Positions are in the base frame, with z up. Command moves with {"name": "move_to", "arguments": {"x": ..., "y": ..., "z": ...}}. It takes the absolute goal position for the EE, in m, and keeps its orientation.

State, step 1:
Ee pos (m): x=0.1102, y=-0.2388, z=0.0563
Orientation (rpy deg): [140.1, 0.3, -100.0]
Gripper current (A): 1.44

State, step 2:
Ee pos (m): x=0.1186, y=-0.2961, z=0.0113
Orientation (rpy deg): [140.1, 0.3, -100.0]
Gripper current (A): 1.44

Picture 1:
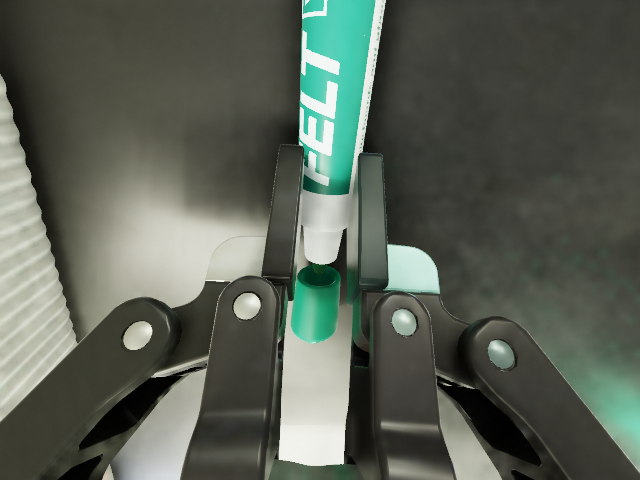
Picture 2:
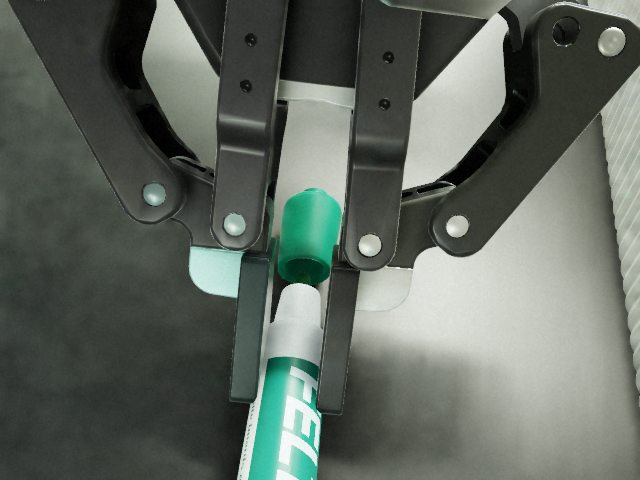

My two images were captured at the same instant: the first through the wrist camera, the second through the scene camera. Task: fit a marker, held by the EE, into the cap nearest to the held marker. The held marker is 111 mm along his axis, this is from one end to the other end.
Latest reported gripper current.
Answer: 1.44 A
